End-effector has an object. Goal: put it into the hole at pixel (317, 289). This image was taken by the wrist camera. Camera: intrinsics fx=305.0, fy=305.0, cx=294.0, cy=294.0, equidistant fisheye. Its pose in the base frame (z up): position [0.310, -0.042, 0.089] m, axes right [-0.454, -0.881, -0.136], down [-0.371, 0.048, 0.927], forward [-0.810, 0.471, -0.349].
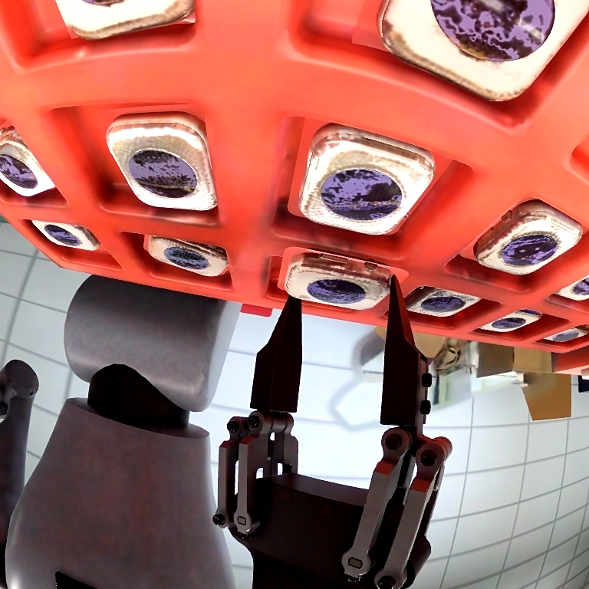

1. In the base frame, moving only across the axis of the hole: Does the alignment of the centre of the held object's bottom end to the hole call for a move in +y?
yes
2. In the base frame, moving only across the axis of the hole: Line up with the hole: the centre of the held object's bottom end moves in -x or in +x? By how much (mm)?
19 mm -x
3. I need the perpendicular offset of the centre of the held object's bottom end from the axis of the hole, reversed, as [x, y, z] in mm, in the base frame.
[-19.2, 18.9, 0.0]
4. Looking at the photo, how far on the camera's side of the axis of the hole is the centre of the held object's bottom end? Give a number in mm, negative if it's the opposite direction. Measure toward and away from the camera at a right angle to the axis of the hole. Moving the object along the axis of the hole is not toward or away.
25
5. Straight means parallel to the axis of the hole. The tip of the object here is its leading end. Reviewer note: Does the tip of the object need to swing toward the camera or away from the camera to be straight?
The tip needs to swing 2° toward the camera.
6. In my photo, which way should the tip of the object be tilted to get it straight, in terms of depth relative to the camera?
Toward the camera
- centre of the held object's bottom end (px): [338, 272]
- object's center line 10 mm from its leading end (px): [336, 293]
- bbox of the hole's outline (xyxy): [262, 254, 389, 312]
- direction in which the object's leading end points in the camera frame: [0.15, -0.92, 0.37]
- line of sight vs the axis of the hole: 68 degrees
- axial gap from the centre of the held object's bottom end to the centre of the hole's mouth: 1 mm
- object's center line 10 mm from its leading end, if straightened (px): [336, 293]
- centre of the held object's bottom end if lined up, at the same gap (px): [317, 291]
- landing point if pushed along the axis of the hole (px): [338, 270]
